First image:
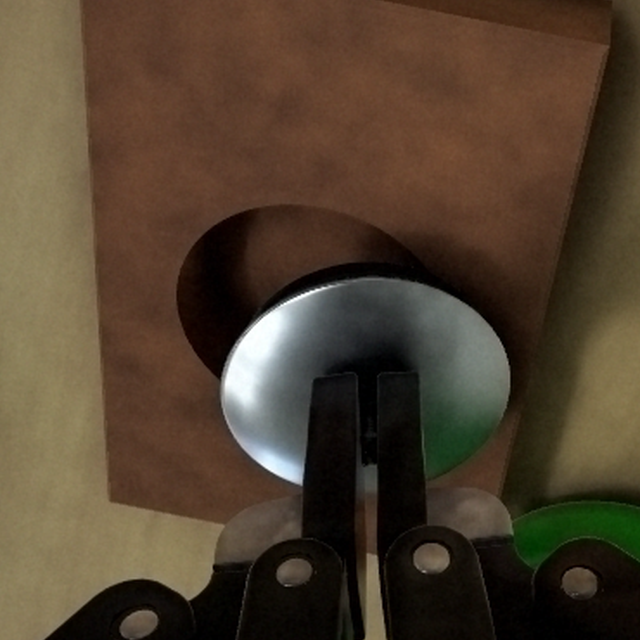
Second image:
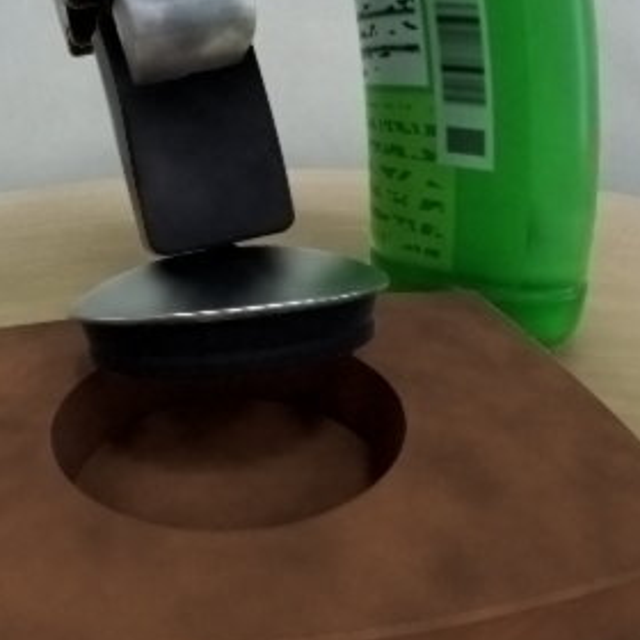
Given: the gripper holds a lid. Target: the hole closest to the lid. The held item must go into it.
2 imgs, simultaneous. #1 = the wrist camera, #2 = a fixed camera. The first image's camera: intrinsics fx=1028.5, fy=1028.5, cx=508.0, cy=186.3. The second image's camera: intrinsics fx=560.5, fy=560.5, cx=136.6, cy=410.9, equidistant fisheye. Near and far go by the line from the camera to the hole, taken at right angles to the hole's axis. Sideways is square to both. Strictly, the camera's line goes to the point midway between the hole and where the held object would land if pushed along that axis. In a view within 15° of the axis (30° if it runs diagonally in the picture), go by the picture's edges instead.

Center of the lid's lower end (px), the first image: [367, 362]
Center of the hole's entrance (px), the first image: [313, 322]
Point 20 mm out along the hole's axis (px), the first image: [282, 396]
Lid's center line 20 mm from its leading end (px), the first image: [369, 442]
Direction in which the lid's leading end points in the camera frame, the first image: [-0.13, -0.52, 0.84]
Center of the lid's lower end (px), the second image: [232, 338]
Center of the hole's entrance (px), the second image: [227, 405]
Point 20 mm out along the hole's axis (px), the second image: [219, 275]
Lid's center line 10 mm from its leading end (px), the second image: [225, 276]
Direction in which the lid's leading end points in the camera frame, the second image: [0.14, 0.94, 0.31]
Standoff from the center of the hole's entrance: 5.4 mm
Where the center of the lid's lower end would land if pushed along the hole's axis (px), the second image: [233, 367]
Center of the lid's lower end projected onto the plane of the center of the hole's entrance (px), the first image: [373, 343]

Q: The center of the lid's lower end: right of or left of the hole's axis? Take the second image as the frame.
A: Right

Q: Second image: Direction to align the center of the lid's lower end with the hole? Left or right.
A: Left

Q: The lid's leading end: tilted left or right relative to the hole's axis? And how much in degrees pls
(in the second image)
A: Right, 3°

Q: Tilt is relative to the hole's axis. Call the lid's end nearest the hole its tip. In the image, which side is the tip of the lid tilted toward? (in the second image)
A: Right

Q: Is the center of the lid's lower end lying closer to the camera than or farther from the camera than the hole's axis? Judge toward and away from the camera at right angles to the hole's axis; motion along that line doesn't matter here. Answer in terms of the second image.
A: Farther

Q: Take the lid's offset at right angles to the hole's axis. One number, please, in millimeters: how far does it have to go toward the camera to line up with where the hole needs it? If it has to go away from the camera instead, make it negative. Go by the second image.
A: +11.8 mm

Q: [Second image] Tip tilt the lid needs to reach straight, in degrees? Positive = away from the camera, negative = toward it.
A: +13°

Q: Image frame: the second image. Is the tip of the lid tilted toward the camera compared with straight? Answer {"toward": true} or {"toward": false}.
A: {"toward": true}
